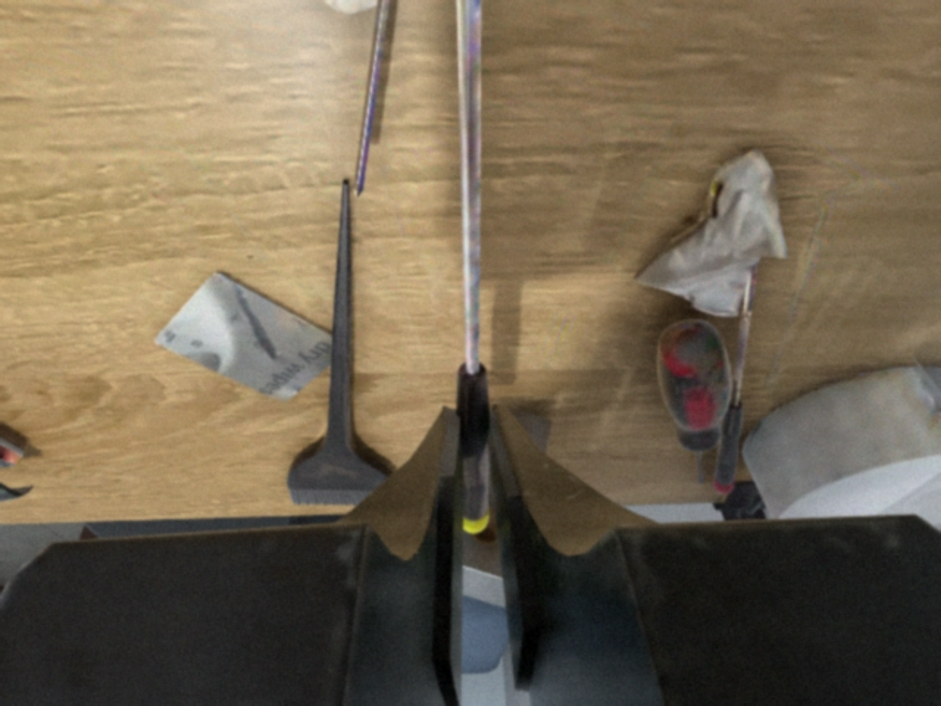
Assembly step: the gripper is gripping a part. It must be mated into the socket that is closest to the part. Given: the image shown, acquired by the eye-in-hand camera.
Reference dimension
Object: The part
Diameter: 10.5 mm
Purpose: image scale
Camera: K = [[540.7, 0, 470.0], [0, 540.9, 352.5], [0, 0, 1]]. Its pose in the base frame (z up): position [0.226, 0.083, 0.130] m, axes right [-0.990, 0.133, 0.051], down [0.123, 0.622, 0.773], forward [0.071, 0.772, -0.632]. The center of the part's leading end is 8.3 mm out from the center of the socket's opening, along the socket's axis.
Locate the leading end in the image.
(473, 520)
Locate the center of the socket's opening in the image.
(486, 526)
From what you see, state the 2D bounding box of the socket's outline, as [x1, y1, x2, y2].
[471, 511, 502, 542]
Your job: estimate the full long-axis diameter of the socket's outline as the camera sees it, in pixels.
32 px
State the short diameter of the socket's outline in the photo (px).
30 px
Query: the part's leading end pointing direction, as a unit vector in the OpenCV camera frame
[0.01, 0.64, 0.77]
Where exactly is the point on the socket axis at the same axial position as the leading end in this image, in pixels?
(490, 517)
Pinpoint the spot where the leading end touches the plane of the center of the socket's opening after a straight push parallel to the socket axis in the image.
(470, 529)
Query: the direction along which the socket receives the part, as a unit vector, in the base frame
[0.25, 0.97, 0.00]
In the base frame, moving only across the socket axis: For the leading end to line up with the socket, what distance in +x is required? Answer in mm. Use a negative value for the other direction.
-5.8
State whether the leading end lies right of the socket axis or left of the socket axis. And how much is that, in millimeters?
Left, 5.1 mm
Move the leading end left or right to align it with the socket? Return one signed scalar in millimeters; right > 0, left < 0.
5.1
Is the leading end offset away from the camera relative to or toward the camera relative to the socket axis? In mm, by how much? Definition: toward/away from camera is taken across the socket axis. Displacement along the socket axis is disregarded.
Toward, 3.4 mm
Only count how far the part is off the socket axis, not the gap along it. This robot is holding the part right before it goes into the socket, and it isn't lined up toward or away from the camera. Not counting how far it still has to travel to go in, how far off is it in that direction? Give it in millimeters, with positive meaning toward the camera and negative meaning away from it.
+3.4 mm
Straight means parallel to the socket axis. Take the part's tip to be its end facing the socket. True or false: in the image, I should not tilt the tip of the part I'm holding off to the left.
False
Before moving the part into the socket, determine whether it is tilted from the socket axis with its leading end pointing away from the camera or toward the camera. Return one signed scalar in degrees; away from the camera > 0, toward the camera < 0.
3
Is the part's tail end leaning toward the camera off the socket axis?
Yes
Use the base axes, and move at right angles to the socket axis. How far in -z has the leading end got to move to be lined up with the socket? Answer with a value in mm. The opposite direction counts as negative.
1.3
